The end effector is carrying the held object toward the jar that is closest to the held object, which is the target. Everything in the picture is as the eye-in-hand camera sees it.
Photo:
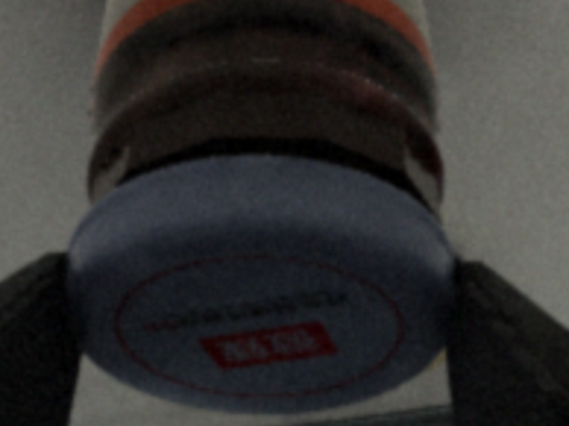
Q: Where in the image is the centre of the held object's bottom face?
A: (260, 277)
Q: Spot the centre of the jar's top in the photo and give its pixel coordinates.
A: (265, 251)
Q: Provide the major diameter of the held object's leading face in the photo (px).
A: 385
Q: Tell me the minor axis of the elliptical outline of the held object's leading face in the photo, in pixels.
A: 211
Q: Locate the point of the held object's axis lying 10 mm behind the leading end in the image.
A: (258, 331)
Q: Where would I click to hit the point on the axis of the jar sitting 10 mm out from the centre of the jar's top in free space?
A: (265, 306)
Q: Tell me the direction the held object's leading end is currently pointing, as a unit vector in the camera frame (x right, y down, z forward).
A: [0.02, -0.80, 0.60]
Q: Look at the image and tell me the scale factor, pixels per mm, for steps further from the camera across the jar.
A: 3.6
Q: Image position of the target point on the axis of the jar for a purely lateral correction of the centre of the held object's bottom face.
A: (265, 257)
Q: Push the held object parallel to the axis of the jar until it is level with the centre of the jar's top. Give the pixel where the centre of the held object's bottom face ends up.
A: (260, 271)
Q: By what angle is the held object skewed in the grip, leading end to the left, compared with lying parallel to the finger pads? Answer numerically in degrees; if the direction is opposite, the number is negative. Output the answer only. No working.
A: 0.3
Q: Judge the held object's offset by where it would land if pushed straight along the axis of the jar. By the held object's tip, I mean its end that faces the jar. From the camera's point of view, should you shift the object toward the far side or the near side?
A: The near side
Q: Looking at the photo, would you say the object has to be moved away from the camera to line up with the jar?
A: No
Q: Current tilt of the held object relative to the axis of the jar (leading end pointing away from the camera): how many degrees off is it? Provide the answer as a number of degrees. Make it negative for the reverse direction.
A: -0.5
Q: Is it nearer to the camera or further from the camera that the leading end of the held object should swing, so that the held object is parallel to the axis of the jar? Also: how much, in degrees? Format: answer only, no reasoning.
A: 0.5 degrees further
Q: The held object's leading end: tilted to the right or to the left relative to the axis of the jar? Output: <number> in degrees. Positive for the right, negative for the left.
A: 0.9
